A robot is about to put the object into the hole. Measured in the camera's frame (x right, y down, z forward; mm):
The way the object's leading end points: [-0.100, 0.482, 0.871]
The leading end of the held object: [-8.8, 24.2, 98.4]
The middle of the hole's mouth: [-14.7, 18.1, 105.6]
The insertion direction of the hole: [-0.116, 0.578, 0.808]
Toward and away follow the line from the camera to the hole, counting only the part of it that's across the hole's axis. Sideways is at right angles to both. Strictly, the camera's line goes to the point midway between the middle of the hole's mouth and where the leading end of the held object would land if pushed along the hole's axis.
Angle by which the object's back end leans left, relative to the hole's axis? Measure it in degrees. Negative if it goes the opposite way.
+1
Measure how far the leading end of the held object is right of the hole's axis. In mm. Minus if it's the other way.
+5
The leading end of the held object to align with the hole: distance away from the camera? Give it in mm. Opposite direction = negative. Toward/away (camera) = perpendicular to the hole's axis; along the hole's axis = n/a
+9
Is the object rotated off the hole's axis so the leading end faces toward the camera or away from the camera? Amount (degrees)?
7° away
